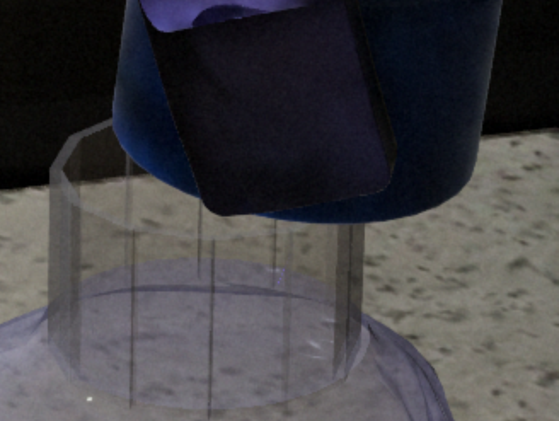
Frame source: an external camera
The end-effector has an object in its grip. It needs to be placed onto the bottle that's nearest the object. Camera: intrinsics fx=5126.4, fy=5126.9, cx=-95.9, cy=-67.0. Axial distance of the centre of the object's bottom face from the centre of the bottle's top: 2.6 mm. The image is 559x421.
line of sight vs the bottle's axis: 64.6°
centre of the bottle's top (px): (207,170)
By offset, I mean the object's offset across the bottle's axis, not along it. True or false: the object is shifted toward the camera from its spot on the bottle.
False
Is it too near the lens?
No
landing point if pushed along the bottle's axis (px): (291,168)
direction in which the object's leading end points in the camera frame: [-0.10, 0.92, 0.39]
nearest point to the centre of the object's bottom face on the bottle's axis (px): (208,150)
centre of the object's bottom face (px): (291,148)
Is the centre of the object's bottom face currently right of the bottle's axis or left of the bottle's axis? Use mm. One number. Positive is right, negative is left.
9.5
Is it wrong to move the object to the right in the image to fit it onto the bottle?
Yes
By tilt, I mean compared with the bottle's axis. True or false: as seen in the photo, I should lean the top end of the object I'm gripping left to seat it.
True
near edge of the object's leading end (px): (291,227)
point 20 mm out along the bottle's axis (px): (211,11)
